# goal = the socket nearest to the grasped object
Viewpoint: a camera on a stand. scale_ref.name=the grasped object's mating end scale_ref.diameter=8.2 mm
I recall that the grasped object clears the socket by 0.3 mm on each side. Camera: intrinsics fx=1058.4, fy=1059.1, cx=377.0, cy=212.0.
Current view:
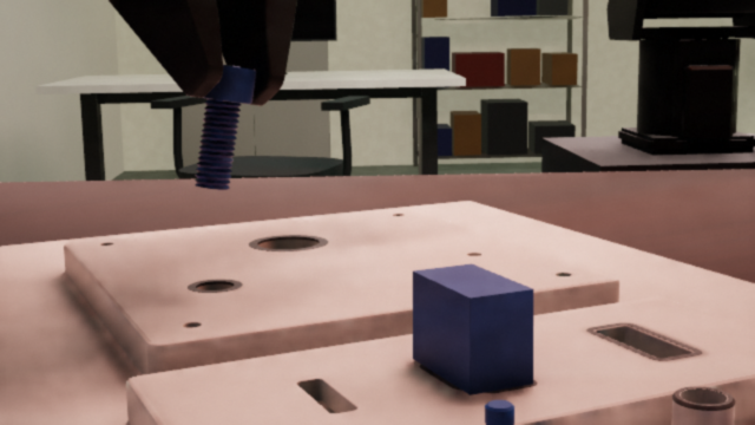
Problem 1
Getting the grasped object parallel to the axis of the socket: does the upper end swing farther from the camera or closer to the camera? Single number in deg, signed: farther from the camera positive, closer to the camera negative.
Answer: -3

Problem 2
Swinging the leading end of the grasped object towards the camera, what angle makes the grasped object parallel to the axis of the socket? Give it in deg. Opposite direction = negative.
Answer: -3

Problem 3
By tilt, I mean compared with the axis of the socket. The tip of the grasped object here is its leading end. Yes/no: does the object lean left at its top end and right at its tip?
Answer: no
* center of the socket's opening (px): (215, 285)
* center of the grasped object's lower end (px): (211, 187)
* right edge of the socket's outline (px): (234, 284)
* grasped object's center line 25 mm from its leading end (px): (225, 77)
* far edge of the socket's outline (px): (214, 281)
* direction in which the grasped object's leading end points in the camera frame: [-0.14, 0.98, 0.10]
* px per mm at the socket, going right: 4.4
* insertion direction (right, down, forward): [0.02, 0.98, 0.18]
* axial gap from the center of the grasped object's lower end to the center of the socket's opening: 23.2 mm
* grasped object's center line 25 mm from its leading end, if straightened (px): (206, 76)
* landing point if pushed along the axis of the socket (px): (216, 286)
